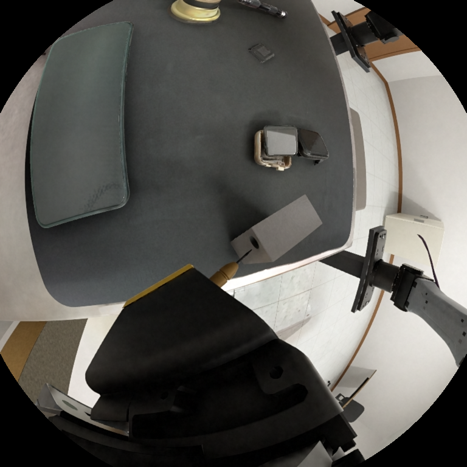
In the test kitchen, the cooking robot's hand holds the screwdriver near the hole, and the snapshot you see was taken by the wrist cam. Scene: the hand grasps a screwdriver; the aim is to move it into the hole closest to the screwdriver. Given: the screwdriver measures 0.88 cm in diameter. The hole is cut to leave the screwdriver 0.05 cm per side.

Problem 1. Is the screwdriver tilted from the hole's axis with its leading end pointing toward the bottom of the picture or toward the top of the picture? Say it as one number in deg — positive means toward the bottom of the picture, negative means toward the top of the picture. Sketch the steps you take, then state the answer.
Leading end at [251, 249]
20 mm back along its center line: [228, 270]
If it were straight, that would be at [225, 266]
The difference has a component of 5.2 px toward the bottom of the picture
At about 1.68 px/mm, that's 5.2 / 1.68 = 3.1 mm
Its rear end leans asin(3.1 / 20) = 9° that way, so its leading end points toward the top of the picture
So: -9
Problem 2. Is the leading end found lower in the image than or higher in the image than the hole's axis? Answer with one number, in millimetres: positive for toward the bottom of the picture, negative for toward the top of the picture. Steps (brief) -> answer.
Leading end at [251, 249], hole at [254, 242]
Gap along the axis ≈ 3.1 mm
Pushed straight in, it lands at [255, 246]
Its miss has a component of 4.9 px toward the bottom of the picture
Scale that way ≈ 1.6 px/mm
Offset = 4.9 / 1.6 = 3.1 mm
So: 3.1
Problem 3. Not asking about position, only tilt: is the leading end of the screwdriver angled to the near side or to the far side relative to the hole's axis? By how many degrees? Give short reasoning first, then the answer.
If it were straight, the screwdriver would be seen about 71° from end-on
It's seen about 67° from end-on
Its rear end leans 71 - 67 = 4° to the near side, so its leading end points to the far side
So: 4° to the far side
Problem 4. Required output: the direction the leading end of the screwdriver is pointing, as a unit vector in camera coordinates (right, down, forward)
[0.71, -0.59, 0.38]
